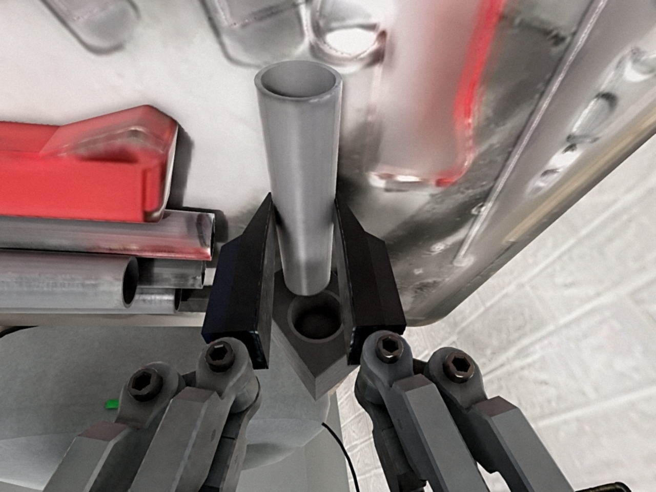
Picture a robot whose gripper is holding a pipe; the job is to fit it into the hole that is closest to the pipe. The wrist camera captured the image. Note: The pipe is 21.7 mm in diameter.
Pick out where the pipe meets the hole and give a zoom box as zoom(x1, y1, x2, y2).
zoom(120, 70, 420, 370)
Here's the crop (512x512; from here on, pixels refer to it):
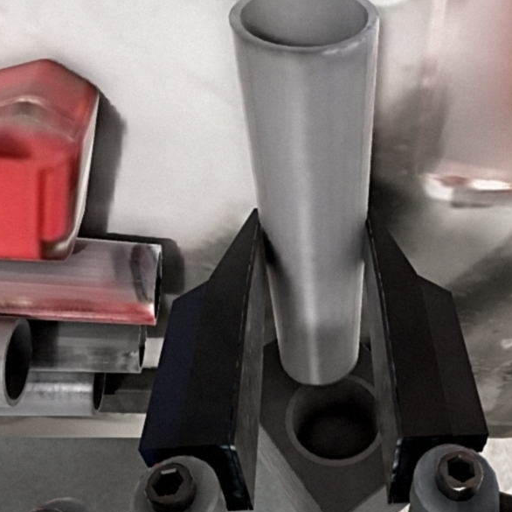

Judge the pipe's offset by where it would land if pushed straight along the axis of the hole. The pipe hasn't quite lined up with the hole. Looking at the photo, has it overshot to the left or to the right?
It has overshot to the left.

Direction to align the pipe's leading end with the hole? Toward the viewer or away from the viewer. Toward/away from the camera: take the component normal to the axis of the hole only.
Toward

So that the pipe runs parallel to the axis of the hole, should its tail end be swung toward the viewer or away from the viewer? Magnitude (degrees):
Away, 1 degree

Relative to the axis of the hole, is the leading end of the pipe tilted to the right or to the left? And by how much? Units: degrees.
0 degrees
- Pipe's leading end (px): [319, 352]
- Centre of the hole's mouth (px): [336, 416]
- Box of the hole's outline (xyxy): [291, 378, 380, 459]
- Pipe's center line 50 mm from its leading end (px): [313, 221]
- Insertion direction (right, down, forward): [-0.03, 0.63, 0.77]
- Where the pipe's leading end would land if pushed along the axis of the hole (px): [320, 380]
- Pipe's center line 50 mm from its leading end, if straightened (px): [313, 218]
